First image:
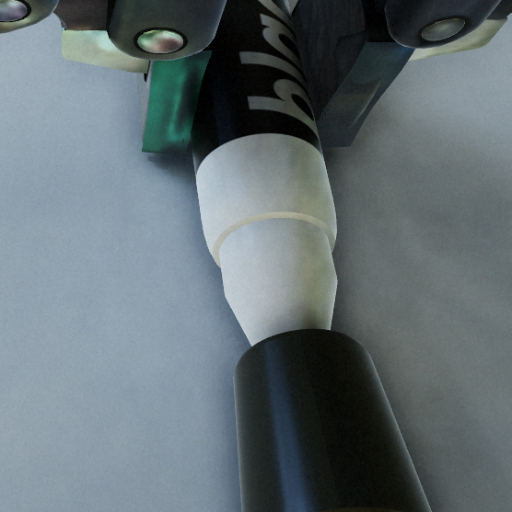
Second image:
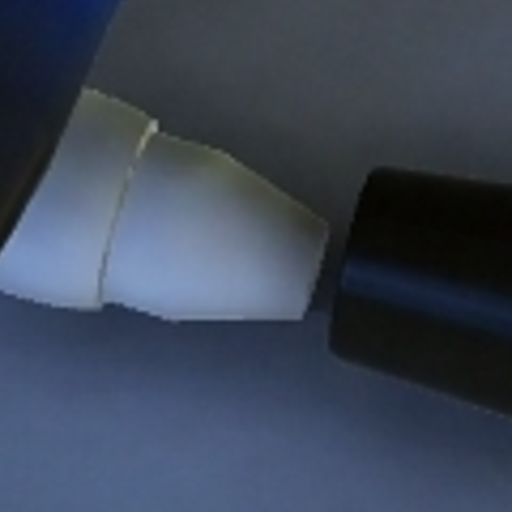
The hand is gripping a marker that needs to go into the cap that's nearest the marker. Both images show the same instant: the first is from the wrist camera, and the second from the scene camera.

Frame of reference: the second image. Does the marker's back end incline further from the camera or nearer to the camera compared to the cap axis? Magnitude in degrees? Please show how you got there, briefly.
Leading end at (315, 271)
20 mm back along its center line: (82, 201)
If it were straight, that would be at (80, 216)
The difference has a component of 2.7 px nearer to the camera
At about 2.37 px/mm, that's 2.7 / 2.37 = 1.1 mm
Its back end leans asin(1.1 / 20) = 3° that way, so its leading end points further from the camera
=> nearer, 3°

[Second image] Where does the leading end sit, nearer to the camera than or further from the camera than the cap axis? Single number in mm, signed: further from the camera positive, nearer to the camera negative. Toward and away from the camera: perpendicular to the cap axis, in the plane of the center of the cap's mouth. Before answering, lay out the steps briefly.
The second image: leading end at (315, 271), cap at (353, 261)
The first image: leading end at (293, 357), cap at (301, 368)
Let g be the gap along the axis, d the offset away from the second image's camera, and s the offset downward in the second image
s ≈ 1.5 mm
In the second image it looks 2.8 mm out along the axis: 0.99 g - 0.11 d = 2.8
In the first image it looks 1.4 mm out along the axis: 0.85 g - 0.49 d - 0.2 s = 1.4
Solving: g = 3.0 mm, d = 1.8 mm
=> 1.8

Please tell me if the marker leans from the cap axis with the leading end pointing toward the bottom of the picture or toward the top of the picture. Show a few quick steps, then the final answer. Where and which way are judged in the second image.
Leading end at (315, 271)
20 mm back along its center line: (82, 201)
If it were straight, that would be at (80, 216)
The difference has a component of 14.5 px toward the top of the picture
At about 12.16 px/mm, that's 14.5 / 12.16 = 1.2 mm
Its back end leans asin(1.2 / 20) = 3° that way, so its leading end points toward the bottom of the picture
=> down

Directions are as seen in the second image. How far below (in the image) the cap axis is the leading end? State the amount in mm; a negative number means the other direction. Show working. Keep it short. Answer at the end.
Leading end at (315, 271), cap at (353, 261)
Gap along the axis ≈ 3.1 mm
Pushed straight in, it lands at (352, 279)
Its miss has a component of 18.6 px toward the bottom of the picture
Scale that way ≈ 12.38 px/mm
Offset = 18.6 / 12.38 = 1.5 mm
=> 1.5
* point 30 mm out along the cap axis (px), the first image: (259, 182)
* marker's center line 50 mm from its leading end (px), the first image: (240, 67)
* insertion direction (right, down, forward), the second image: [0.96, 0.21, -0.20]
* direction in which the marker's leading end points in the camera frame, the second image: [0.95, 0.28, -0.14]
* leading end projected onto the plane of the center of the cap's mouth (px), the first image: (297, 379)

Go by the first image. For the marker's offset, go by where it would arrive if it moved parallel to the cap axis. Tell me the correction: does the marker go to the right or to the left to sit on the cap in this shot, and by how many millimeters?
To the right, 0.7 millimeters
